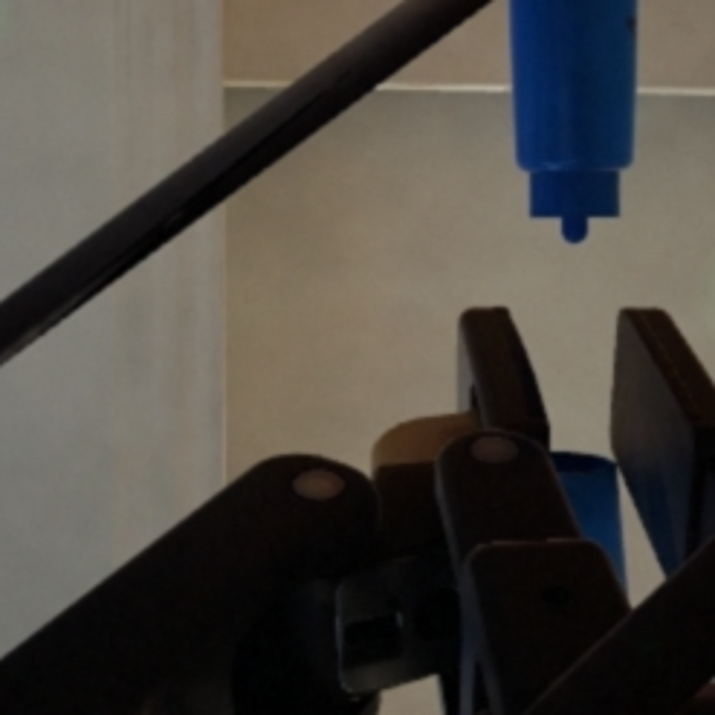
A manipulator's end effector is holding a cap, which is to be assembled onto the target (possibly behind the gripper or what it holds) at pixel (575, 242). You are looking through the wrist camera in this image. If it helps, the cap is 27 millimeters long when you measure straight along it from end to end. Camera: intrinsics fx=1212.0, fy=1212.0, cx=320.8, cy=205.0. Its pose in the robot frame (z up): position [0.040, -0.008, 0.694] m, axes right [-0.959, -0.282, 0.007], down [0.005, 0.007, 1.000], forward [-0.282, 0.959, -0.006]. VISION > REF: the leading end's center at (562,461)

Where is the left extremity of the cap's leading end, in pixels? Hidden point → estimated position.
(508,459)

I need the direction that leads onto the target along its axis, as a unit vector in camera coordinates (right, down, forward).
[-0.01, -1.00, 0.01]

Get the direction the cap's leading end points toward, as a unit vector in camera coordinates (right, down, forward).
[-0.01, -1.00, 0.00]

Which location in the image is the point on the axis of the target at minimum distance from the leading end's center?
(576,456)

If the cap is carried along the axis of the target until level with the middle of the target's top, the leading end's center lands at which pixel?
(560,242)

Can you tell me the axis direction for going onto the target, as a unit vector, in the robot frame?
[0.00, 0.00, -1.00]

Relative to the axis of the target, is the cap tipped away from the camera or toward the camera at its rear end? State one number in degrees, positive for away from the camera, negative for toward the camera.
0.3

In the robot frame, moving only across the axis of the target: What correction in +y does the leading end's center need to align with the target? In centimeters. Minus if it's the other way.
0.24

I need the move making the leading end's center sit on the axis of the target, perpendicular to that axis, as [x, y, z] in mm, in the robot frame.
[-3.5, 2.4, 0.0]

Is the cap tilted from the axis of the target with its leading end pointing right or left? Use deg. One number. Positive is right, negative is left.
0.1
